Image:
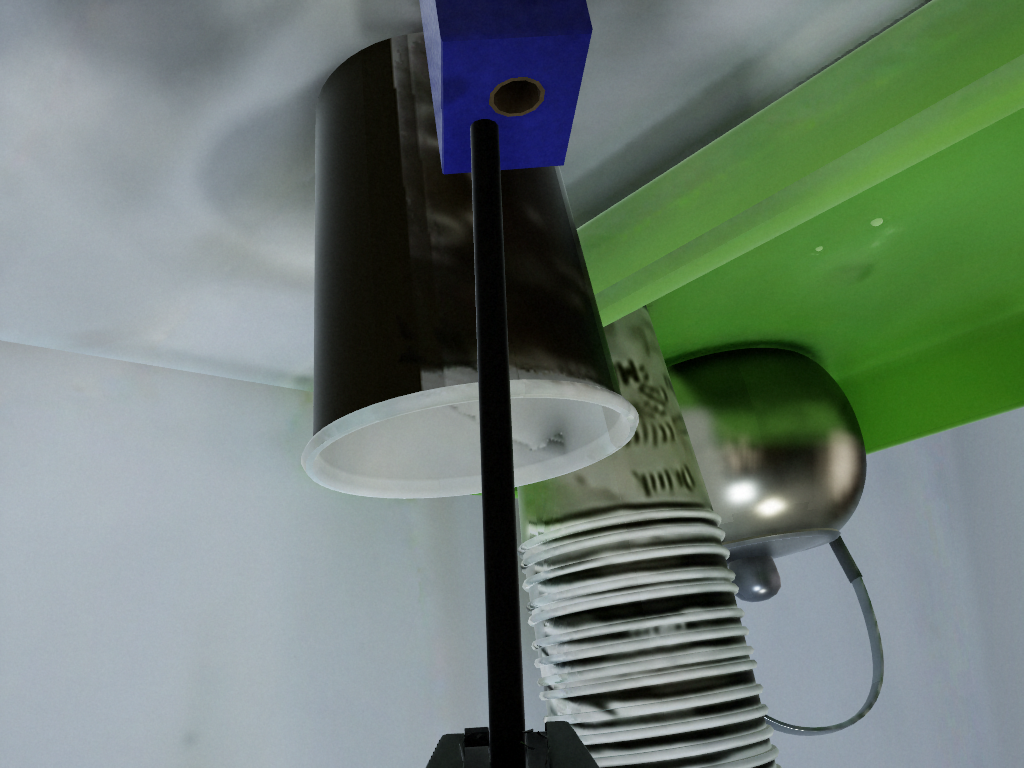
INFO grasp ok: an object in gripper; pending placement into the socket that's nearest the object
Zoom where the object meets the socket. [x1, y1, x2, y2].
[300, 20, 670, 390]
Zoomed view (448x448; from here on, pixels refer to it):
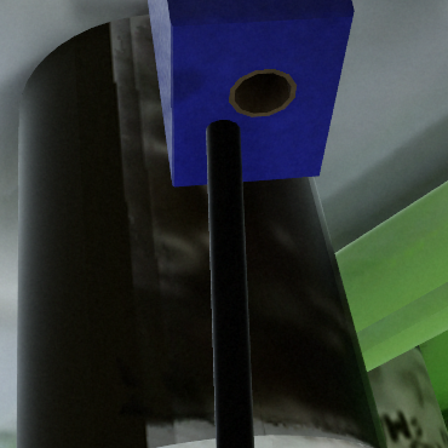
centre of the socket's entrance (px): (262, 93)
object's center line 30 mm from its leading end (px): (231, 354)
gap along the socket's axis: 10.5 mm
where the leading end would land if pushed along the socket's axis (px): (212, 63)
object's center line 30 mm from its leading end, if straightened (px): (257, 347)

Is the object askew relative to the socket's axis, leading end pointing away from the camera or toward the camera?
toward

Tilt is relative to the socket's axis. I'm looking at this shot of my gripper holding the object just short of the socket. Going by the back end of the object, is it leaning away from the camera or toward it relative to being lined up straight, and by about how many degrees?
Away from the camera, 2°

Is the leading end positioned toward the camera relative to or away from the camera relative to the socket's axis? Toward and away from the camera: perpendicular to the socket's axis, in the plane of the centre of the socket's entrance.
toward

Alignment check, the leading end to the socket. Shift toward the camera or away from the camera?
away

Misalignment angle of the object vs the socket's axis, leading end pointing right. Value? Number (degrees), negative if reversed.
6

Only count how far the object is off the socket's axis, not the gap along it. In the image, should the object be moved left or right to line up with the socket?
Right

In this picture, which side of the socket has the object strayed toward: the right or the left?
It has strayed toward the left.
